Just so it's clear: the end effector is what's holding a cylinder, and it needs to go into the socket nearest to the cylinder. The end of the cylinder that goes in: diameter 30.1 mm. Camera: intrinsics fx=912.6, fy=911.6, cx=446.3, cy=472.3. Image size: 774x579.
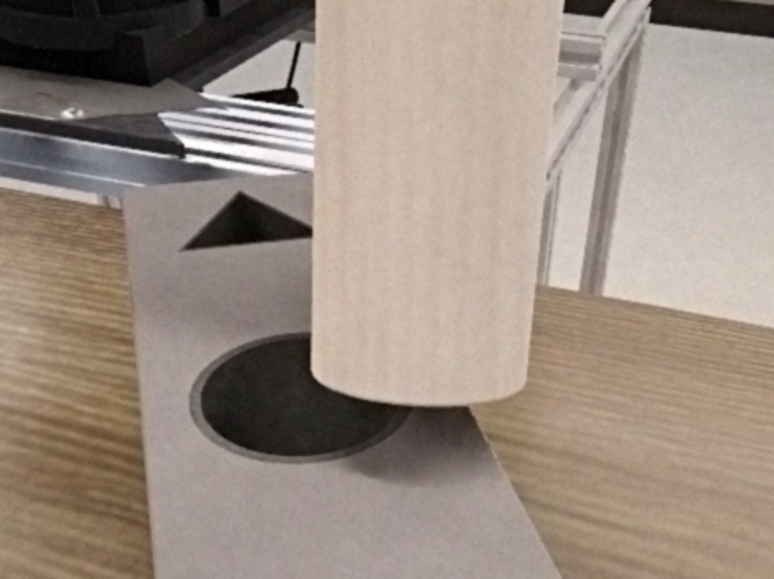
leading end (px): (418, 377)
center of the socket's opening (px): (303, 392)
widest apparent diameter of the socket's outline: 203 px
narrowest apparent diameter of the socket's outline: 117 px
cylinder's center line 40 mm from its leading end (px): (435, 65)
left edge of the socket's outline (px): (200, 394)
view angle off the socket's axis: 55°
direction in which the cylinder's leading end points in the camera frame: [-0.06, 0.93, 0.35]
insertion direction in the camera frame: [-0.04, 0.76, 0.65]
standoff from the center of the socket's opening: 8.7 mm
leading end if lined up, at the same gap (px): (299, 343)
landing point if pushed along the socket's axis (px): (417, 426)
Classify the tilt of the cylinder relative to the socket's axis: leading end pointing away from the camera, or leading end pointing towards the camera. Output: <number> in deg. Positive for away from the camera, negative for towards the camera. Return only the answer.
-19
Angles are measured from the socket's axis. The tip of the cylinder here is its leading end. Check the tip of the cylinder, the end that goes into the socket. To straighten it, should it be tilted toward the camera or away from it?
Away from it
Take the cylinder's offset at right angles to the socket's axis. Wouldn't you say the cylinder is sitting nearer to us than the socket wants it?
Yes
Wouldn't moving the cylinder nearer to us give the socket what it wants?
No
